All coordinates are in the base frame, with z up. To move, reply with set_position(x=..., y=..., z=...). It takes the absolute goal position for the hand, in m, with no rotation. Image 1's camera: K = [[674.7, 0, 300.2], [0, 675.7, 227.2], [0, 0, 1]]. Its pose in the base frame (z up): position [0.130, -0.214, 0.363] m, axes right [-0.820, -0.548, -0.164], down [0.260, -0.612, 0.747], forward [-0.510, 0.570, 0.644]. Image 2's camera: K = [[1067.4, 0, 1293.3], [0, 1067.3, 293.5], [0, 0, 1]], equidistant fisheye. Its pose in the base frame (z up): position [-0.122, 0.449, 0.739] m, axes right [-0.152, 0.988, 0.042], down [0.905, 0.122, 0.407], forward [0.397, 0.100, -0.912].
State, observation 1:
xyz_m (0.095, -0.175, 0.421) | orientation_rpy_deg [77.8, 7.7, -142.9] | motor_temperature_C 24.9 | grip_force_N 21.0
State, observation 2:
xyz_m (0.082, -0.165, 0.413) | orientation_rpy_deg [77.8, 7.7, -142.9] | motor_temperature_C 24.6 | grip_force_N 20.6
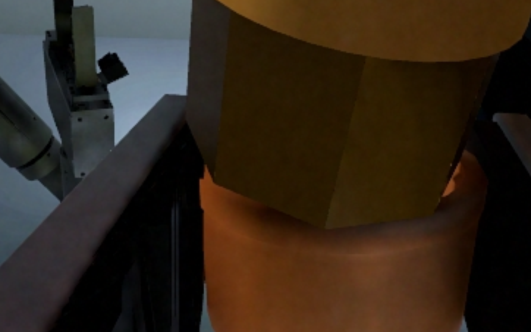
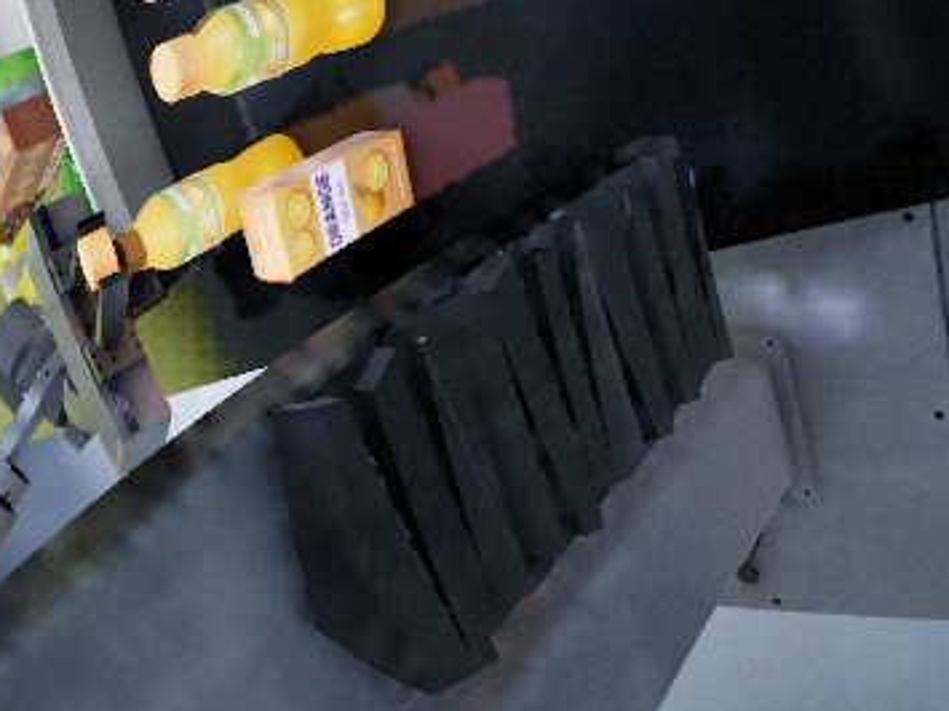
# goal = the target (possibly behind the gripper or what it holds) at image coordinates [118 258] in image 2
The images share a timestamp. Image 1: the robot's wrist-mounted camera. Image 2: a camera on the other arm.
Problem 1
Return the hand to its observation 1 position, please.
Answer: set_position(x=0.095, y=-0.175, z=0.421)

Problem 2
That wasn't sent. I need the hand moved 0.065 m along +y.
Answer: set_position(x=0.082, y=-0.100, z=0.413)
